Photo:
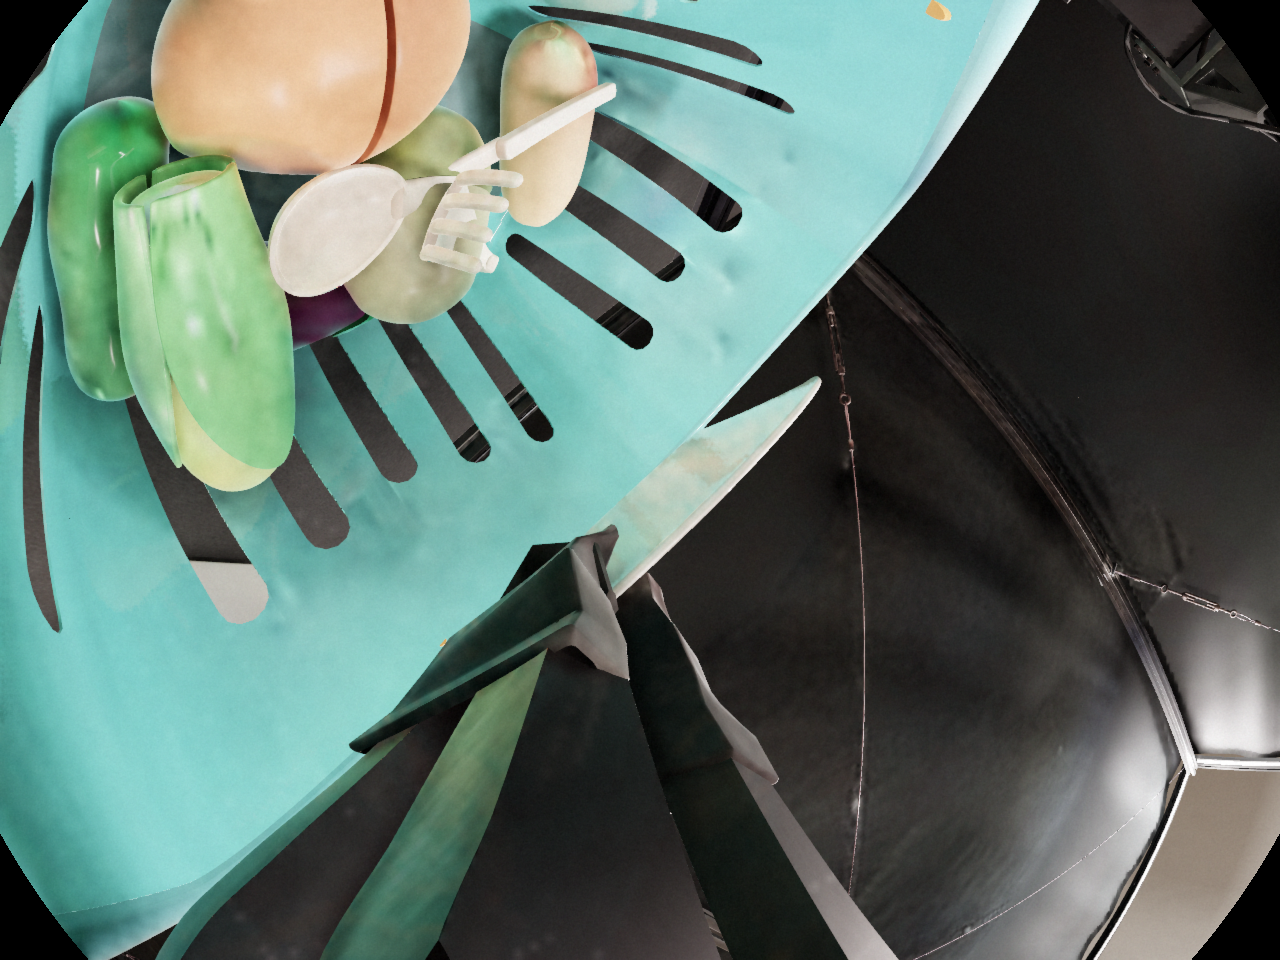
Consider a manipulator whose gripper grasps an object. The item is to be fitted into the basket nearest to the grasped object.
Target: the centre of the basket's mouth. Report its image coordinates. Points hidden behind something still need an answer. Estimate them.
(657, 415)
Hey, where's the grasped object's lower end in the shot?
(619, 507)
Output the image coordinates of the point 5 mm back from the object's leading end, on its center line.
(635, 524)
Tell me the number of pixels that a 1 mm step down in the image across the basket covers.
4.9
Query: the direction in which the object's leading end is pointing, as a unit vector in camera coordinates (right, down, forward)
[-0.68, -0.73, 0.04]
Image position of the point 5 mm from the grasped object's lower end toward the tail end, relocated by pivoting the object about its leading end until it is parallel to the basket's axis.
(636, 523)
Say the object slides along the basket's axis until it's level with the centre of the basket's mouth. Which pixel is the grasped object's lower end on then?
(596, 485)
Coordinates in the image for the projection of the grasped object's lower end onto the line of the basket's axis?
(682, 438)
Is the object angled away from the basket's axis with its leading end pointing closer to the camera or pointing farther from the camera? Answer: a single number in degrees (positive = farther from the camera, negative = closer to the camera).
0
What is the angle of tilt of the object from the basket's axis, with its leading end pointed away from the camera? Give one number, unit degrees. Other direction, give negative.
0
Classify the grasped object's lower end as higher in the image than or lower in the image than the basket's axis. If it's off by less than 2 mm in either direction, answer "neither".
lower
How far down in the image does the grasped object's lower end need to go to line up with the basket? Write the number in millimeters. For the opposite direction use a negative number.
-19.5
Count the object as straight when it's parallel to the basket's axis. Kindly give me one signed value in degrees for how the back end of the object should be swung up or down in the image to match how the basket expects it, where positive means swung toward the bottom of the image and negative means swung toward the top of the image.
-3°
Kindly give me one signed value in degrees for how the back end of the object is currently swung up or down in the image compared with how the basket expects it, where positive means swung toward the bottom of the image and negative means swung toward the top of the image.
+3°
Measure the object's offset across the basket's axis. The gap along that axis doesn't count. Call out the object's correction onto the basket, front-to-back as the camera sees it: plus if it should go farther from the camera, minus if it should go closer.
-7.6 mm
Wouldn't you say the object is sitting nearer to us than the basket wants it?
No
